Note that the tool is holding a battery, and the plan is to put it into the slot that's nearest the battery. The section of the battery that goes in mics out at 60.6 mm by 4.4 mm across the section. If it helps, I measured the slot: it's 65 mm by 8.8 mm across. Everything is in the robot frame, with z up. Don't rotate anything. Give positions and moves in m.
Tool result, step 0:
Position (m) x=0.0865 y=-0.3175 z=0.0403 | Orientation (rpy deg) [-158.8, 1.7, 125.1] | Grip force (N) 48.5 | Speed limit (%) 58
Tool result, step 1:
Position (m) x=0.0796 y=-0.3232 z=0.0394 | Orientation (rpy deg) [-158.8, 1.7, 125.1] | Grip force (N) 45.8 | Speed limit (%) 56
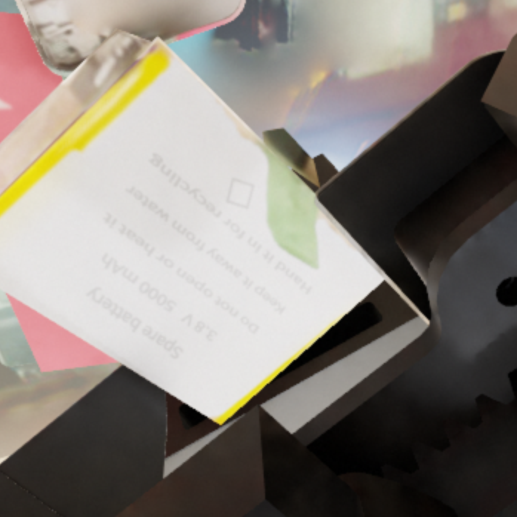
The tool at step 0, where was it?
x=0.0865 y=-0.3175 z=0.0403
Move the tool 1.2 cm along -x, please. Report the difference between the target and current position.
x=-0.0120 y=0.0000 z=0.0000
